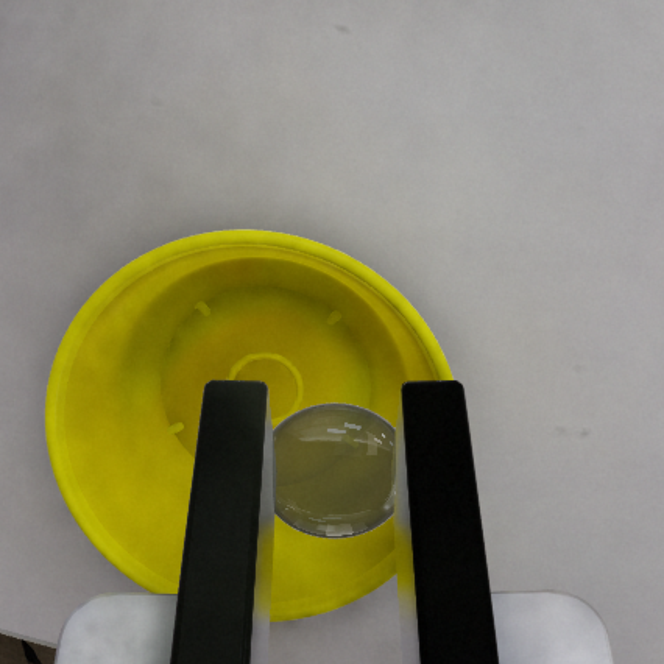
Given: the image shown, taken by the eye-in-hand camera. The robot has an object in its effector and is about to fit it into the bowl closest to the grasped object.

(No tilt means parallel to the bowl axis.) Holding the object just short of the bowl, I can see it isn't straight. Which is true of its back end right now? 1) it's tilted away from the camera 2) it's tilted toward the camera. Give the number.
1
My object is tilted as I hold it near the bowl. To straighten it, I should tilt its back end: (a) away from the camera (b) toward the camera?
b
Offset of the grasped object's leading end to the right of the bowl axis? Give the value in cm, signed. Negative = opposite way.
1.19
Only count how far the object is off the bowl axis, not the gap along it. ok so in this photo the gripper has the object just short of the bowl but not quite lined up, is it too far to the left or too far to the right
too far to the right
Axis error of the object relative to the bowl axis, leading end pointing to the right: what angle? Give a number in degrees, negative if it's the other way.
-2
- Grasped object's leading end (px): [334, 461]
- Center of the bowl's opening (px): [247, 444]
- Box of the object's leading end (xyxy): [263, 398, 405, 518]
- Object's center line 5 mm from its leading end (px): [335, 480]
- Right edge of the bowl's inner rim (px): [446, 469]
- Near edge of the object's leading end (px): [345, 398]
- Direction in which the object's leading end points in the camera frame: [-0.02, -0.14, 0.99]
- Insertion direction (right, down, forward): [-0.02, 0.03, 1.00]
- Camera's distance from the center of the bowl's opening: 10.9 cm
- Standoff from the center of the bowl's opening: 0.62 cm
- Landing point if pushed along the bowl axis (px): [334, 445]
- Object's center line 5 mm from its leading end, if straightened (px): [334, 474]
